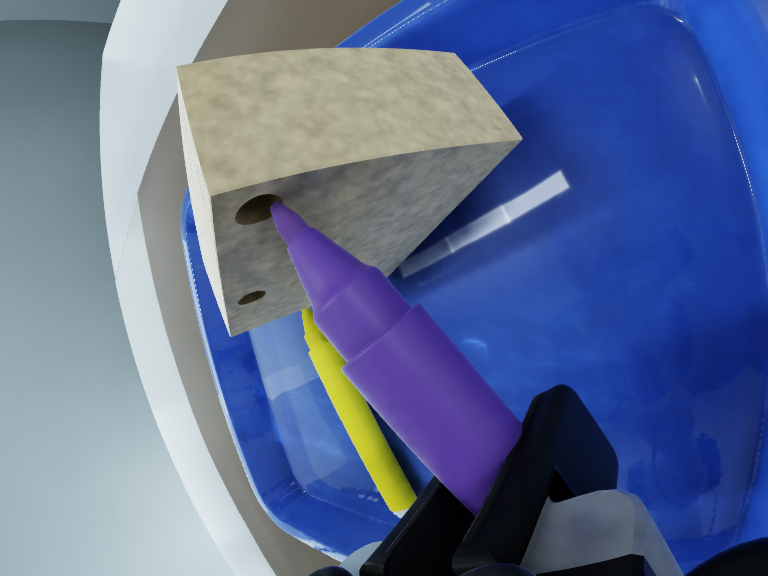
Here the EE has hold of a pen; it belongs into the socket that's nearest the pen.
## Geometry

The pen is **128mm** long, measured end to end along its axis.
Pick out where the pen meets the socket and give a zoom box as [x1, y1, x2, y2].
[150, 160, 380, 390]
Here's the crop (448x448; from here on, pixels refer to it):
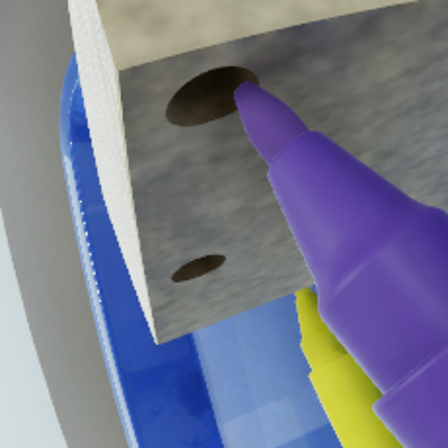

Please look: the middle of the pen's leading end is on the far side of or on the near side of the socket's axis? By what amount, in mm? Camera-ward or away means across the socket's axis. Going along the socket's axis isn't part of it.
0.5 mm to the near side

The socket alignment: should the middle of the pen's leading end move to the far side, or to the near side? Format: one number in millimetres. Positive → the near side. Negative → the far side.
-0.5

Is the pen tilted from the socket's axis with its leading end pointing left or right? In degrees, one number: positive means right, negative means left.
-14
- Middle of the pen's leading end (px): (239, 84)
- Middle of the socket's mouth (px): (212, 97)
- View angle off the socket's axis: 61°
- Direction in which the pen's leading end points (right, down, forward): [-0.65, -0.76, 0.10]

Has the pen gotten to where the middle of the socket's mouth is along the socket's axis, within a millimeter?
Yes
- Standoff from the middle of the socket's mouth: 0.2 mm
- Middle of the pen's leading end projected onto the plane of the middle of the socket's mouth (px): (239, 82)
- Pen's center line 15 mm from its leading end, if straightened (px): (307, 240)
